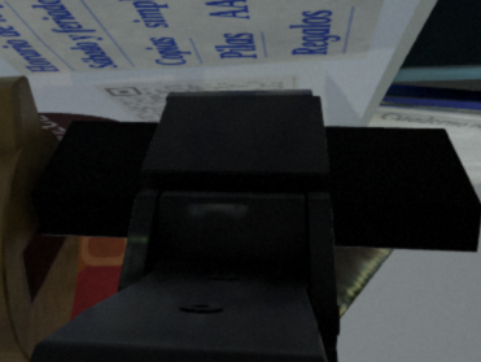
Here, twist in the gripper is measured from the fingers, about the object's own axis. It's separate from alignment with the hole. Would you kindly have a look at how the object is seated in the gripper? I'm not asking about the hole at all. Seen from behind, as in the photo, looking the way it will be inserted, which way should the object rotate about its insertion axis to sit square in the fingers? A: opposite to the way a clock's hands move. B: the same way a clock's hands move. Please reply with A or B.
B
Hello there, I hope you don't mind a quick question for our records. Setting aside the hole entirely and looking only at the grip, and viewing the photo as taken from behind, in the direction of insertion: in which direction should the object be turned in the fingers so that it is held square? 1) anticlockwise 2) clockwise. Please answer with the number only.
2
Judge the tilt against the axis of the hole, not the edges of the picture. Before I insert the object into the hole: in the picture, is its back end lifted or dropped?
Dropped
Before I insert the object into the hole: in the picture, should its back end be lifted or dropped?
Lifted
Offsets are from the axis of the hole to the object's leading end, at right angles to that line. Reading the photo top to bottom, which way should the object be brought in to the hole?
Toward the bottom
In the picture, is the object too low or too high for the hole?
It's too high in the picture.
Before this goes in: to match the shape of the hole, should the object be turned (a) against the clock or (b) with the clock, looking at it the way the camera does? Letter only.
b
